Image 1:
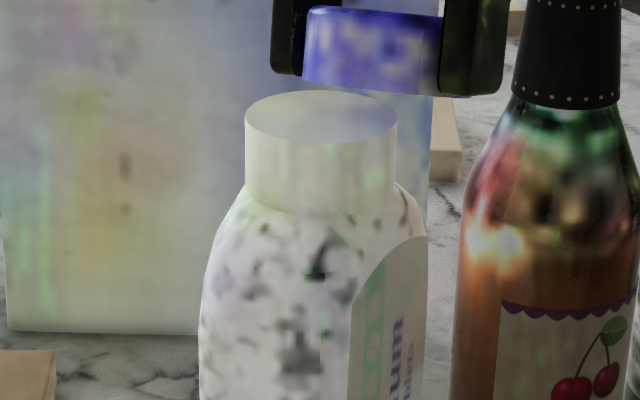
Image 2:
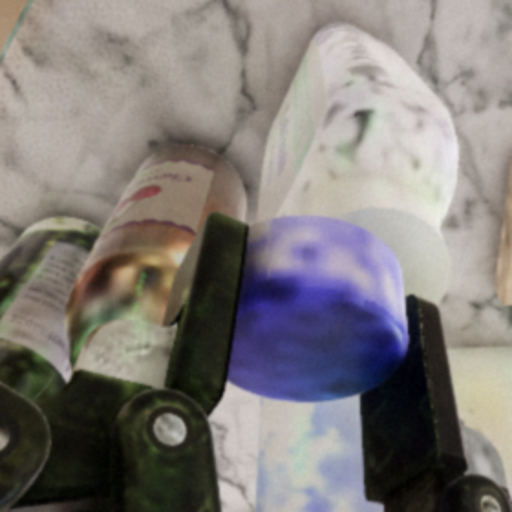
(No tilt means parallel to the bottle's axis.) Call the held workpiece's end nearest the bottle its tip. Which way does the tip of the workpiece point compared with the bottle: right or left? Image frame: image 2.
Right
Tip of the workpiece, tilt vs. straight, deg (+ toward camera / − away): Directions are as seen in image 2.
17°
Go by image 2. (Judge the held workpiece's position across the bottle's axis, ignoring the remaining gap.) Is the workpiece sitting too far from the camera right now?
No
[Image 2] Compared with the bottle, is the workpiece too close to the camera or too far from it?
Too close
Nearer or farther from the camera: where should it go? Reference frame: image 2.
farther
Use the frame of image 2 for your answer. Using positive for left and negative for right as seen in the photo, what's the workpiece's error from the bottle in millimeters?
+14 mm
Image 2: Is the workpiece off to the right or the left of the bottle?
It's off to the left.
